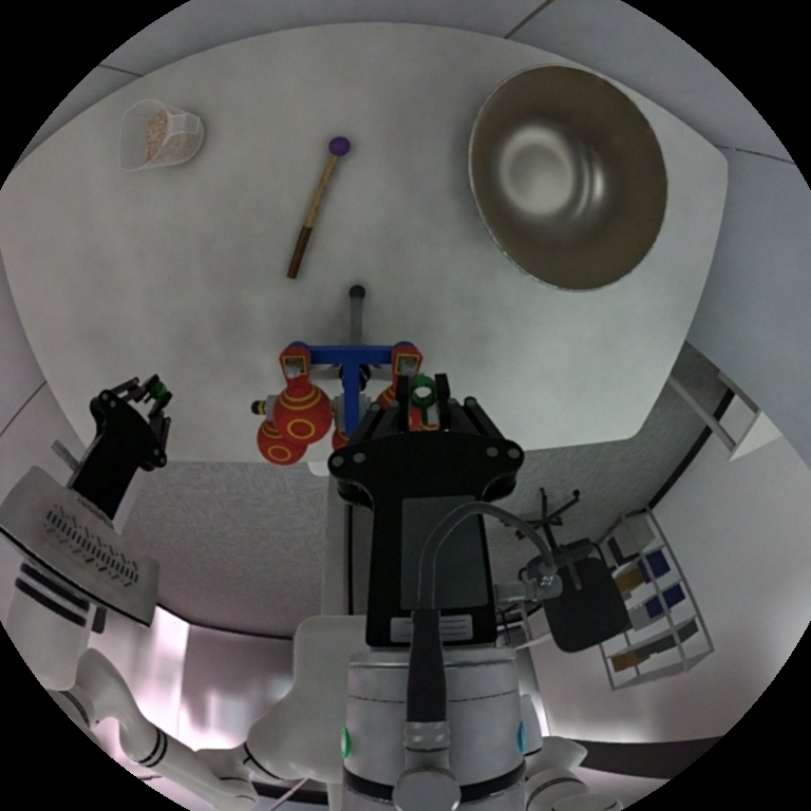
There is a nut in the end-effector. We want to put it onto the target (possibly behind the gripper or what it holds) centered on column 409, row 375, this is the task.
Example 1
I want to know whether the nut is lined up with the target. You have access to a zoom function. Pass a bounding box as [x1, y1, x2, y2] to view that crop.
[370, 320, 480, 430]
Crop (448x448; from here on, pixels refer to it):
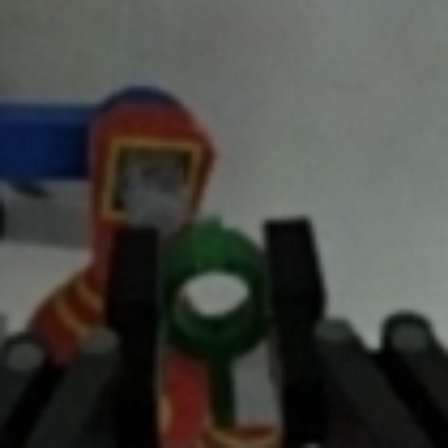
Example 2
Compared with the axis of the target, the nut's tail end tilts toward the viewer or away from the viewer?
toward
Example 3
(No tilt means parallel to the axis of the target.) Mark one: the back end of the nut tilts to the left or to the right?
left
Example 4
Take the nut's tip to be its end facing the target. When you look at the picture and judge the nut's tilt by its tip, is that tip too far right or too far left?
The tip is too far right.
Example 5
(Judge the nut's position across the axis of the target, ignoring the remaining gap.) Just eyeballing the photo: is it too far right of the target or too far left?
It's too far right.
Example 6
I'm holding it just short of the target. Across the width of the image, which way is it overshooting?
To the right.
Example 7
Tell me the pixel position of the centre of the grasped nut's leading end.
(211, 276)
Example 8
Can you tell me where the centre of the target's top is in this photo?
(162, 226)
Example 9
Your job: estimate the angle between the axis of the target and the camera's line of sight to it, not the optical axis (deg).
34
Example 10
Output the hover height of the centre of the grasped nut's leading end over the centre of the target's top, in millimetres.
18.8
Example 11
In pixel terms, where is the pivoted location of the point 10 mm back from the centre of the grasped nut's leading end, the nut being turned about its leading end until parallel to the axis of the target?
(220, 316)
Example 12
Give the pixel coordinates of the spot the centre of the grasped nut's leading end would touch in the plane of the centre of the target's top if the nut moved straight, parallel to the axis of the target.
(195, 210)
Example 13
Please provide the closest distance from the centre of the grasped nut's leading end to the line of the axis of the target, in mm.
6.2
